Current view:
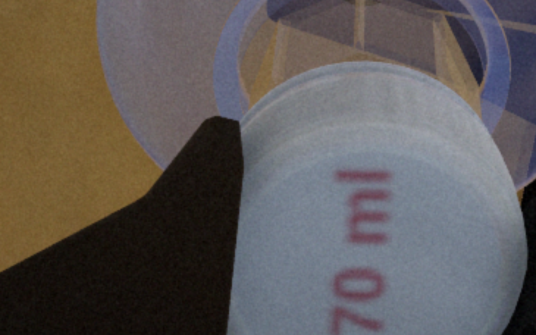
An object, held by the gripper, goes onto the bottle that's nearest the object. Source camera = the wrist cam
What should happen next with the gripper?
Swing the object's back end 3° to the left and 6° away from the viewer, pivoting on its leading end. Move the object 1.8 mm toward the viewer. Then slide it straight on.
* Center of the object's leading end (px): [359, 192]
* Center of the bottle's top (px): [362, 149]
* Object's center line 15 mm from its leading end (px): [365, 257]
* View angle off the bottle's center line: 31°
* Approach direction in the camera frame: [-0.03, -0.44, 0.90]
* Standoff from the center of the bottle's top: 6.2 mm
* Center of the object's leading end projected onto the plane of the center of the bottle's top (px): [360, 162]
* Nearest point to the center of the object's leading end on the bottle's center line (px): [362, 178]
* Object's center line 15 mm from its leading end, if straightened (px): [358, 271]
